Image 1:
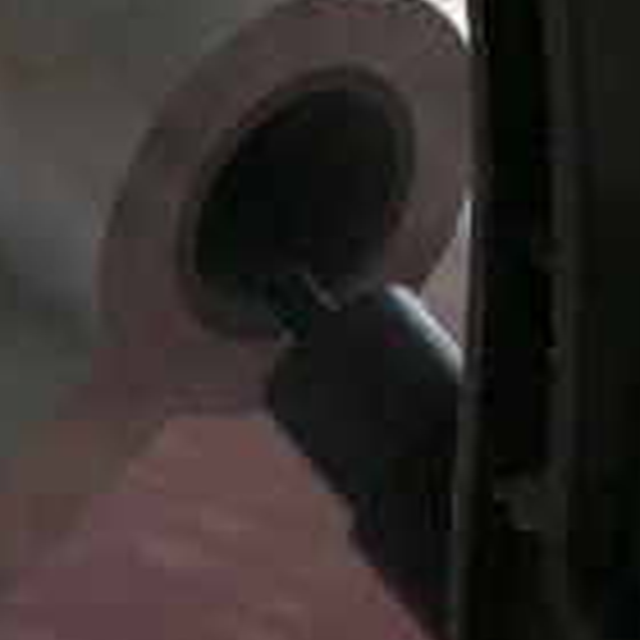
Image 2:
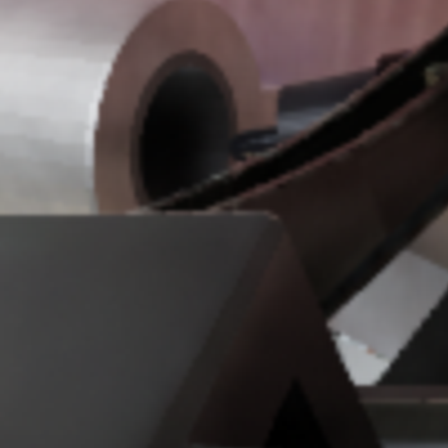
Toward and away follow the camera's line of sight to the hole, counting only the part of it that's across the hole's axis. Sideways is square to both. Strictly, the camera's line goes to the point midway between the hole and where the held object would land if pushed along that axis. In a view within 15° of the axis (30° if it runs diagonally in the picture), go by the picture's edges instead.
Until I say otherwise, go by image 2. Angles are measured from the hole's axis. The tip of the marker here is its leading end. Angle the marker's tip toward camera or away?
away

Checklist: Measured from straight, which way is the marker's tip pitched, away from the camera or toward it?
The tip is pitched 9° toward the camera.

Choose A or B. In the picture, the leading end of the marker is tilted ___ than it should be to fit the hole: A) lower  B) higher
A

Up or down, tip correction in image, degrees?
Up 14°

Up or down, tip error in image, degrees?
Down 14°

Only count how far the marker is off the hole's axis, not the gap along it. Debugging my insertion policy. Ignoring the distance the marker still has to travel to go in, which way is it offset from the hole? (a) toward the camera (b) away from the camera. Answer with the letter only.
b

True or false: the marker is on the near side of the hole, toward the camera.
False

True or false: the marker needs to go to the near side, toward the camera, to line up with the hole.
True
